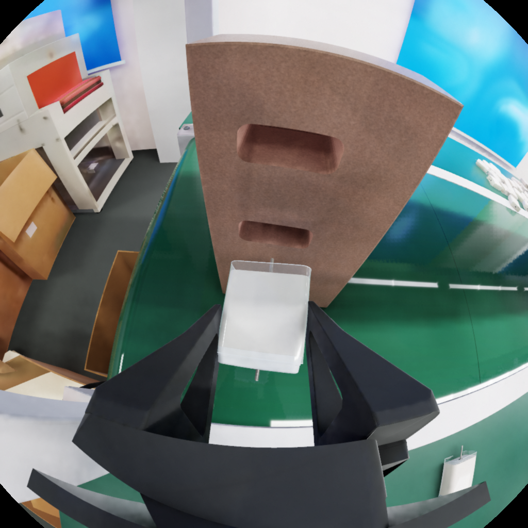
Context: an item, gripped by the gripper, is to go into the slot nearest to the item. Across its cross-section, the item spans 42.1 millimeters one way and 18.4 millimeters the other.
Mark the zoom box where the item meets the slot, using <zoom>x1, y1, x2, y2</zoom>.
<zoom>130, 220, 420, 510</zoom>
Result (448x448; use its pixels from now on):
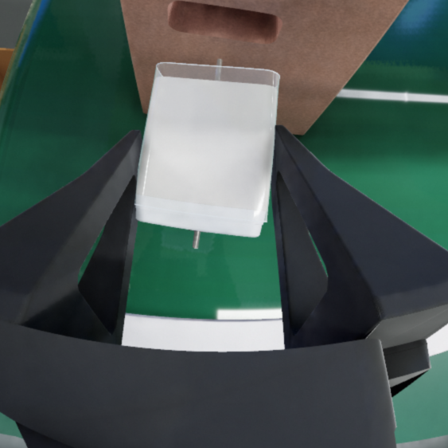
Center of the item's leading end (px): (220, 59)
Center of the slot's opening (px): (224, 23)
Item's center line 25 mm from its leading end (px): (211, 129)
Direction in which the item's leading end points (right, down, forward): [0.13, -0.92, 0.37]
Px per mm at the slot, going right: 2.7
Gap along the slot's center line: 16.0 mm
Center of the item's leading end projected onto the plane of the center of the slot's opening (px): (224, 23)
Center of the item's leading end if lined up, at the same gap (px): (219, 59)
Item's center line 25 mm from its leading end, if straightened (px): (211, 125)

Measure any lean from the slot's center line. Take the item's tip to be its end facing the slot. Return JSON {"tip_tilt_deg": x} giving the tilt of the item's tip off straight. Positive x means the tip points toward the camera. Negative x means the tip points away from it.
{"tip_tilt_deg": 9}

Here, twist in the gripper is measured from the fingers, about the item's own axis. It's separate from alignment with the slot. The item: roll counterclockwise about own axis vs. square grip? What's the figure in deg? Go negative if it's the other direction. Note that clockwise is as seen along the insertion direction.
+7

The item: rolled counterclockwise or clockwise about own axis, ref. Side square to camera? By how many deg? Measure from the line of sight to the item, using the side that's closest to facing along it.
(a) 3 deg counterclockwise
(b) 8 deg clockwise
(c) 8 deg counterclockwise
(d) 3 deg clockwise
c

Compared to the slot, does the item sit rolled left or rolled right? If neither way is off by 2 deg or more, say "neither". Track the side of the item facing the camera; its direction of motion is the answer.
Left

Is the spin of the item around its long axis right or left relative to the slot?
Left
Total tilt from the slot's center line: 9 deg
